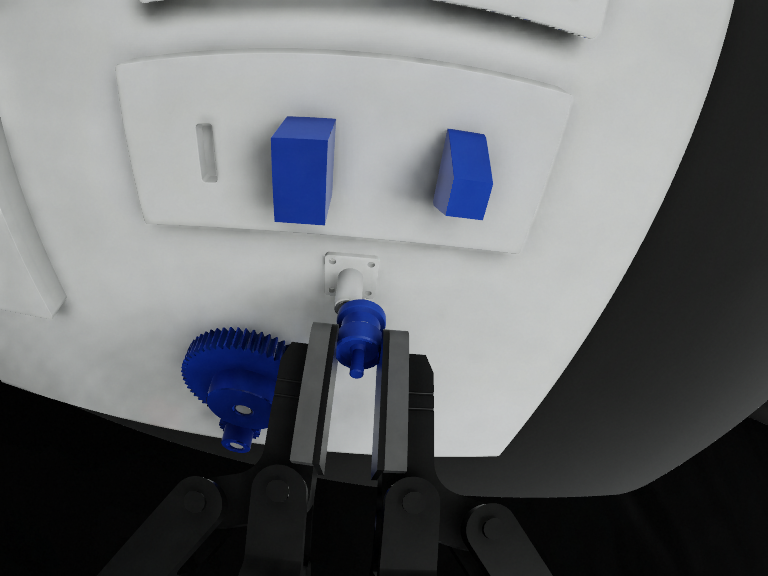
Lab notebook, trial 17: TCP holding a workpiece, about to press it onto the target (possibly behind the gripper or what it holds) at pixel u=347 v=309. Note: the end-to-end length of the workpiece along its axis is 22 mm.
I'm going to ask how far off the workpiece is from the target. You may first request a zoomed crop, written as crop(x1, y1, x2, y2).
crop(270, 290, 400, 420)
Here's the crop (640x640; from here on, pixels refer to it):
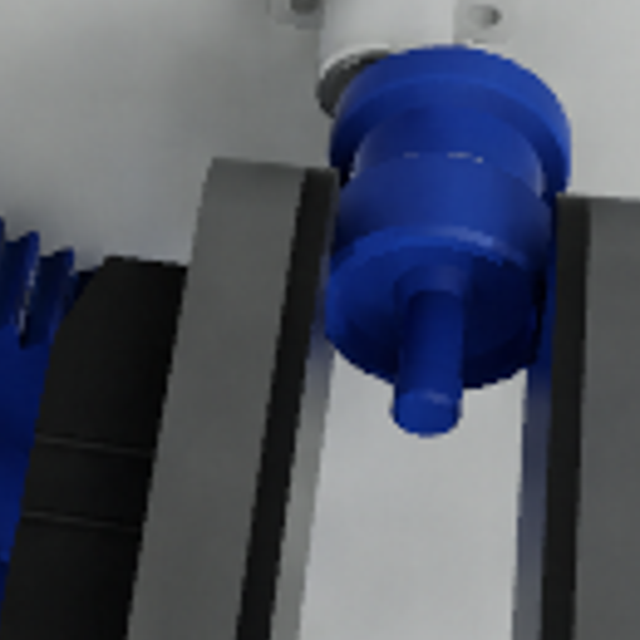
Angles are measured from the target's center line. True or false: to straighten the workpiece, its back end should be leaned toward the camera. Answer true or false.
false
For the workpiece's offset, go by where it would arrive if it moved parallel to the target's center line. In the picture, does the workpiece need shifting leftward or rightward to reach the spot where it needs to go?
It needs shifting leftward.
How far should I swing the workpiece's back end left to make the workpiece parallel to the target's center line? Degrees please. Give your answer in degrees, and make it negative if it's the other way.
-1
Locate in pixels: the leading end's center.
(451, 133)
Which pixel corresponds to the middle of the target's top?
(381, 96)
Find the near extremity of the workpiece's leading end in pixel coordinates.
(461, 40)
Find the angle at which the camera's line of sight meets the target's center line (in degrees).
45
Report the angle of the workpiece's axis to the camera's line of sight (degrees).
41
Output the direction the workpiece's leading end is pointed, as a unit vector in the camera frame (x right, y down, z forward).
[0.02, -0.60, 0.80]
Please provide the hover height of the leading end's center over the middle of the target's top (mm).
3
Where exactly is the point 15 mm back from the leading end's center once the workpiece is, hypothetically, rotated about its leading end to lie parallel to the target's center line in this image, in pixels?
(439, 329)
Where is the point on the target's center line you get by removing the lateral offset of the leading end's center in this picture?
(378, 126)
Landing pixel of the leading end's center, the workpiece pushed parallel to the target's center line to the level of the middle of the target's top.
(453, 103)
